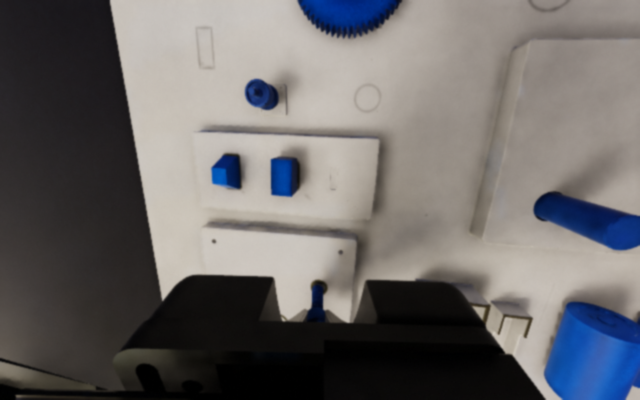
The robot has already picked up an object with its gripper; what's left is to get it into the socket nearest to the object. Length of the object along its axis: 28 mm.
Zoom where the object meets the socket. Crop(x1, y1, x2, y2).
crop(260, 250, 360, 350)
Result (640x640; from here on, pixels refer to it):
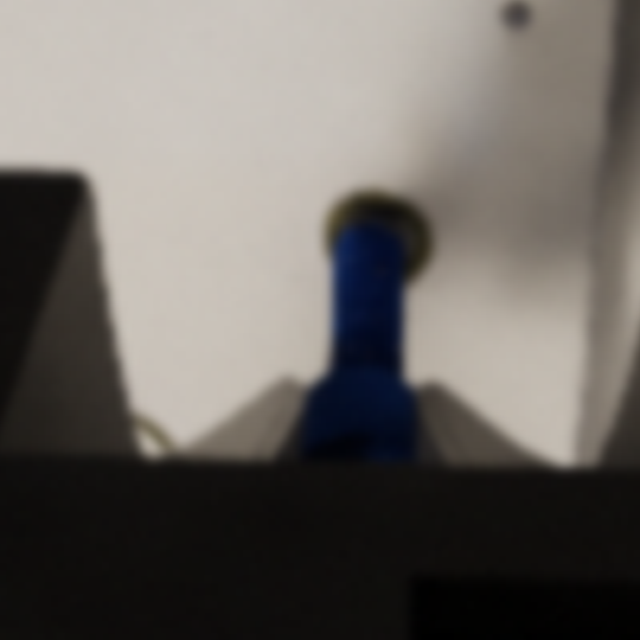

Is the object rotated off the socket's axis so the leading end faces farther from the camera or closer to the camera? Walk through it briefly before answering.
If it were straight, the object would be seen about 37° from end-on
It's seen about 47° from end-on
Its tail end leans 47 - 37 = 10° farther from the camera, so its leading end points closer to the camera
Answer: Closer

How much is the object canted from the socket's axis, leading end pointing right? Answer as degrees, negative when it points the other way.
-7

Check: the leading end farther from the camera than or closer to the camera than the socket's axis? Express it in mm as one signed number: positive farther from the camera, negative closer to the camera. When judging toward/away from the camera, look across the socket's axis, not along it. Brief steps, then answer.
Leading end at (369, 246), socket at (377, 240)
Gap along the axis ≈ 1.6 mm
Pushed straight in, it lands at (371, 237)
Its miss has a component of 1.6 px closer to the camera
Scale that way ≈ 7.64 px/mm
Offset = 1.6 / 7.64 = 0.2 mm
Answer: -0.2
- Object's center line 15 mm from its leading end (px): (364, 362)
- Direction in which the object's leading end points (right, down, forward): [0.03, -0.43, 0.90]
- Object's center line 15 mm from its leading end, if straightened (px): (350, 341)
